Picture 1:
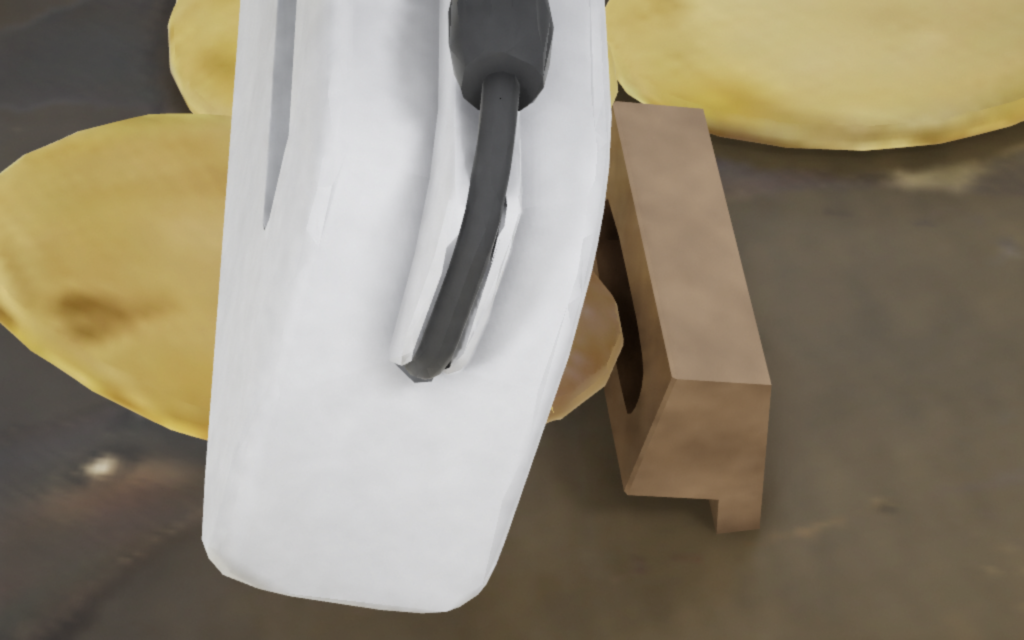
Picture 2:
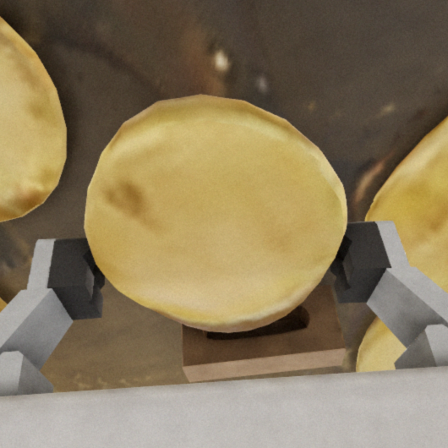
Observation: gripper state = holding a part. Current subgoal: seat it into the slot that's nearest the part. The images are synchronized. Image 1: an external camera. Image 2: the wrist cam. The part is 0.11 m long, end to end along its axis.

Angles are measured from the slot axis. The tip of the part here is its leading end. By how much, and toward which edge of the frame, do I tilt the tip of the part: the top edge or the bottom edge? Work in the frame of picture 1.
4° toward the top edge
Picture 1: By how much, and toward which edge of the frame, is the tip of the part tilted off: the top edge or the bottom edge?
4° toward the bottom edge
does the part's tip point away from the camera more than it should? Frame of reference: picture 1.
yes
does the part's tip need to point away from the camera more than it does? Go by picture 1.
no
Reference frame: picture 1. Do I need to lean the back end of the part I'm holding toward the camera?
No.
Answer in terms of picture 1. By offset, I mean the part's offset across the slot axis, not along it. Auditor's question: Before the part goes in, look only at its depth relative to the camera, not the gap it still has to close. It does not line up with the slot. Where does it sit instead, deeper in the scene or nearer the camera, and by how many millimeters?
Nearer the camera, 5 mm
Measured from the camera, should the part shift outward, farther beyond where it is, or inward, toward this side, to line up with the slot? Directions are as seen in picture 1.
Outward
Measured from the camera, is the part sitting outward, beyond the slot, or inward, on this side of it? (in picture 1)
Inward
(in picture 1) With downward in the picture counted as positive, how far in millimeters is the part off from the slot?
+5 mm
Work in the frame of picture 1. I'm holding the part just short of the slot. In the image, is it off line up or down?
down
